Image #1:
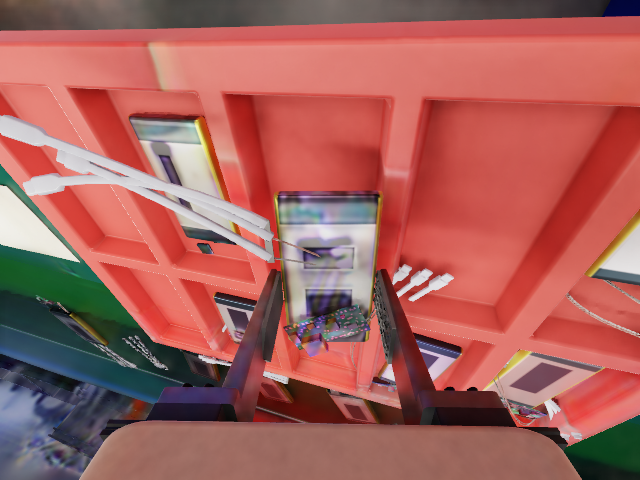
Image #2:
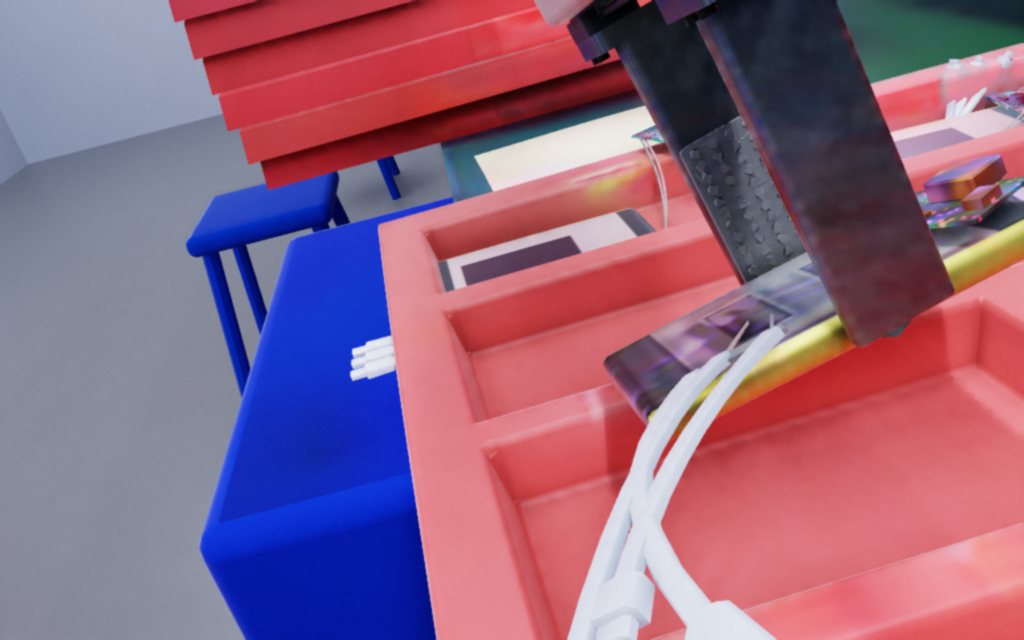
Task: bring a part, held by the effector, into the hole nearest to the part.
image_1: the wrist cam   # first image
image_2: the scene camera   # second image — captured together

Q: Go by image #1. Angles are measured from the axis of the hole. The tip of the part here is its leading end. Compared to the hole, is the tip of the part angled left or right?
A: Left.

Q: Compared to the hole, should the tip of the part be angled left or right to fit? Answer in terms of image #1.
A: Right.

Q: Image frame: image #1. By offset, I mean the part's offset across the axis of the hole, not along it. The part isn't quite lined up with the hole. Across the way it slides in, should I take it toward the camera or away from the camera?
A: toward

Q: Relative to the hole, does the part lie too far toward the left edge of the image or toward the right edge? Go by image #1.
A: It lies too far toward the right edge.

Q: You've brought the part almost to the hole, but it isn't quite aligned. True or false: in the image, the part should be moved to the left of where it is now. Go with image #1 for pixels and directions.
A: True

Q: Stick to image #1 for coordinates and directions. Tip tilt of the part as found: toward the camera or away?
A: As found, the tip is tilted 16° away from the camera.
